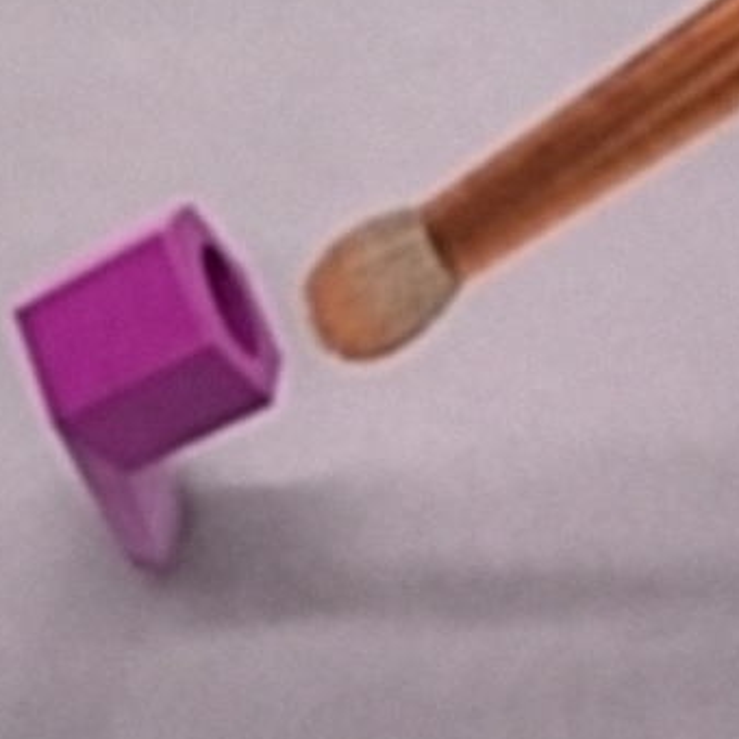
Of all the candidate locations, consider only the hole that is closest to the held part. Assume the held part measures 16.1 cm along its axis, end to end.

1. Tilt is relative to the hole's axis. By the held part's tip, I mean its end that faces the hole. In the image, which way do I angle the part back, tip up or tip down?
Tip up
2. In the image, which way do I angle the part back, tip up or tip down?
Tip up
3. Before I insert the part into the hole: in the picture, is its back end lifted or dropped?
Lifted
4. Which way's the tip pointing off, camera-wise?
Away from the camera.
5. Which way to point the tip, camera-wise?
Toward the camera.
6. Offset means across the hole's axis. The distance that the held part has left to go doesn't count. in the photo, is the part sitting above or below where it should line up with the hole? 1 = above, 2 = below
2
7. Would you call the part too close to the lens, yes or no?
Yes
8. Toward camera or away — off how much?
5 mm toward the camera.
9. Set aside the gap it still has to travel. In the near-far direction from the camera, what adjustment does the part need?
Move it farther from the camera.
